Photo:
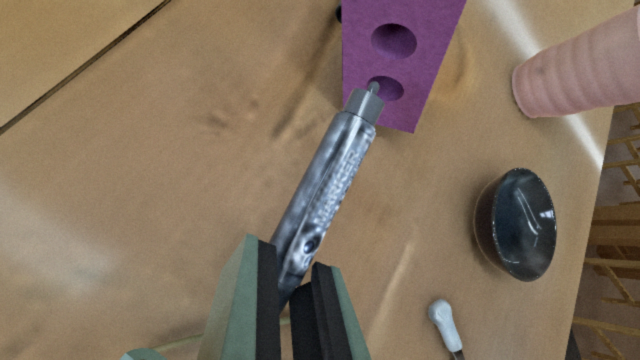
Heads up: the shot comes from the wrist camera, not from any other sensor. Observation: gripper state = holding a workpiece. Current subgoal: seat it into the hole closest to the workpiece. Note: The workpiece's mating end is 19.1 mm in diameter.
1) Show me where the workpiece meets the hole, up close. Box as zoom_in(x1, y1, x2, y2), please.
zoom_in(210, 0, 530, 320)
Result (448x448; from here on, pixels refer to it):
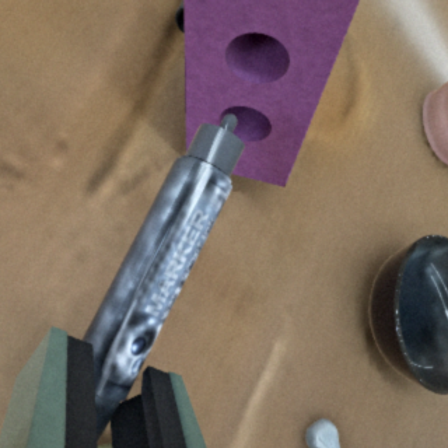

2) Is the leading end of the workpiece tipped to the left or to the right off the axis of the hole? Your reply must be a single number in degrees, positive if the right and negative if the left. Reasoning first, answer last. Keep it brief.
Leading end at [233, 115]
50 mm back along its center line: [156, 265]
If it were straight, that would be at [181, 267]
The difference has a component of 26.2 px to the left
At about 3.61 px/mm, that's 26.2 / 3.61 = 7.3 mm
Its rear end leans asin(7.3 / 50) = 8° that way, so its leading end points to the right
=> 8

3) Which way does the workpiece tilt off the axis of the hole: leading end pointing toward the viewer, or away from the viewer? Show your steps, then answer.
If it were straight, the workpiece would be seen about 52° from end-on
It's seen about 69° from end-on
Its rear end leans 69 - 52 = 17° away from the viewer, so its leading end points toward the viewer
=> Toward

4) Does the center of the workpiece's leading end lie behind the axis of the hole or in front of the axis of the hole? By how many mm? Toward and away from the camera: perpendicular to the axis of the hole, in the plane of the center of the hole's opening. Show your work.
Leading end at [233, 115], hole at [256, 59]
Gap along the axis ≈ 28.0 mm
Pushed straight in, it lands at [256, 44]
Its miss has a component of 14.6 px toward the viewer
Scale that way ≈ 2.45 px/mm
Offset = 14.6 / 2.45 = 6.0 mm
=> In front, 6.0 mm
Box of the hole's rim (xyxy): [225, 32, 289, 83]
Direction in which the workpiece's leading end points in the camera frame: [0.45, -0.89, 0.03]
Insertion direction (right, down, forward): [0.32, -0.89, 0.32]
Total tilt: 18°
